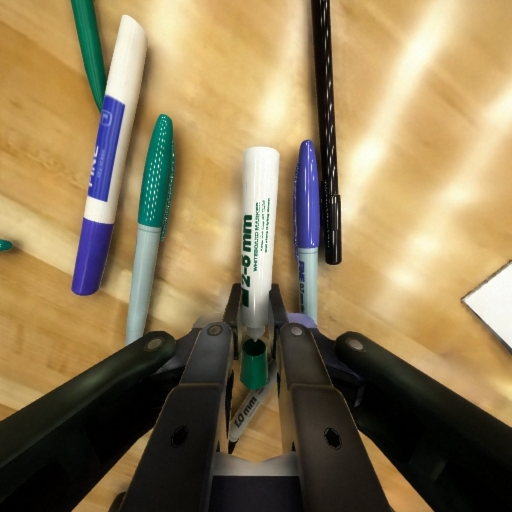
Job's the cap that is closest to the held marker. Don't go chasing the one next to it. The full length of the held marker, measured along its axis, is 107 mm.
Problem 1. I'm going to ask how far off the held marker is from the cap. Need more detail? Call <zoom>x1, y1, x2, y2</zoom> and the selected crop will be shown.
<zoom>200, 280, 300, 380</zoom>
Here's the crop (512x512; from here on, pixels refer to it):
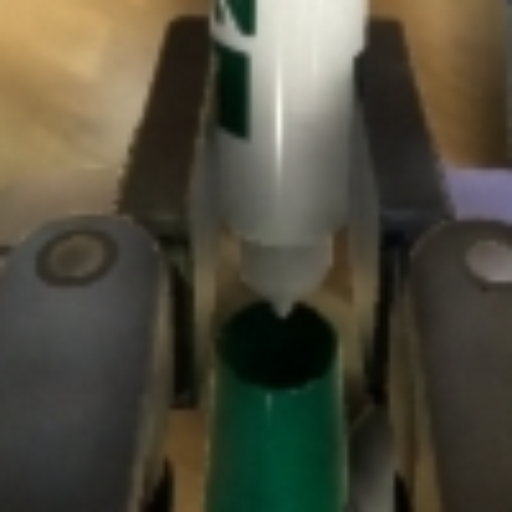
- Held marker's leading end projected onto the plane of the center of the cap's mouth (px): (281, 331)
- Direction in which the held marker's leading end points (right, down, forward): [-0.03, 0.97, 0.23]
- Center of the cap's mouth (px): (277, 342)
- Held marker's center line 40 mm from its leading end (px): (292, 14)
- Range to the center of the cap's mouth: 11.7 cm
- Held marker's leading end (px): (282, 313)
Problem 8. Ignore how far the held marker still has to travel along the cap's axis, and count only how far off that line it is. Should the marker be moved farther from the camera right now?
No
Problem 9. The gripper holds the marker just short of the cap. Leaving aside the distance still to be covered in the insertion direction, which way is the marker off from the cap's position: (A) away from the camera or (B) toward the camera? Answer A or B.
A
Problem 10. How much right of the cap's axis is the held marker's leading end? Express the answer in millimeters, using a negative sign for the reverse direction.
0.5
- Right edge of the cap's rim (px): (334, 344)
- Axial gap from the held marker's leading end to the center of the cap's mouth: 2.6 mm
